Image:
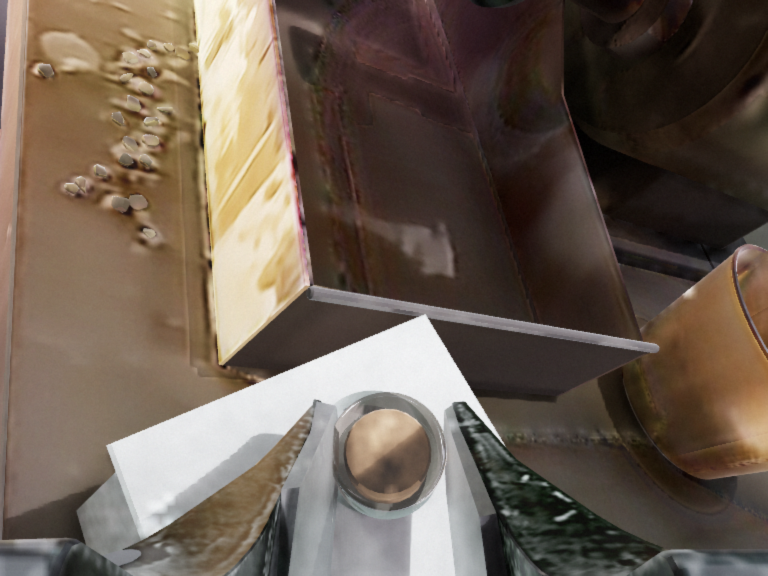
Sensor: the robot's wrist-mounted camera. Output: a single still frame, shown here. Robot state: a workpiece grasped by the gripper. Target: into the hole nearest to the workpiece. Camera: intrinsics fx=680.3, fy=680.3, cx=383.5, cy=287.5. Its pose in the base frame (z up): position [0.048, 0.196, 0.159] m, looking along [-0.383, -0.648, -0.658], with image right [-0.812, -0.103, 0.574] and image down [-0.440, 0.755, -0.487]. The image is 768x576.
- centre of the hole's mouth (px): x=376, y=450
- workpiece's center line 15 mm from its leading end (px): x=387, y=450
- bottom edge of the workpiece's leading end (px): x=386, y=519
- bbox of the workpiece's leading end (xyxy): [333, 410, 440, 519]
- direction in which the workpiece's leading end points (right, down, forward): [-0.01, 0.41, 0.91]
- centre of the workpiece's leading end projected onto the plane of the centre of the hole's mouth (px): x=383, y=467
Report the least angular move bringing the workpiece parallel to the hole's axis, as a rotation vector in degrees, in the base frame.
[8, -10, -2]
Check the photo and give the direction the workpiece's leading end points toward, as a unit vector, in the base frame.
[-0.52, -0.28, -0.80]
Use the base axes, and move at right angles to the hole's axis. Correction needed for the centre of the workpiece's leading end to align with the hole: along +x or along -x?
+x
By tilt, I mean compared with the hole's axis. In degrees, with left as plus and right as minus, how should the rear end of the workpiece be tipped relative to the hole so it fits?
-11°
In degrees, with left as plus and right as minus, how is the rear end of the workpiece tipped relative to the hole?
+11°
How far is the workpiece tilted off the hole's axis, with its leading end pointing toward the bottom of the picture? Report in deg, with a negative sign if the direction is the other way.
-6
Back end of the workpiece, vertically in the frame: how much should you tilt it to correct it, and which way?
6°, up
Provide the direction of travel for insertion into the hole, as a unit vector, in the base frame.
[-0.39, -0.15, -0.91]
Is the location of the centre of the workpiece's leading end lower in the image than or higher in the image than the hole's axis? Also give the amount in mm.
lower, 4 mm
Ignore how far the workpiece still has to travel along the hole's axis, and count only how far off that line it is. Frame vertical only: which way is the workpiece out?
Toward the bottom
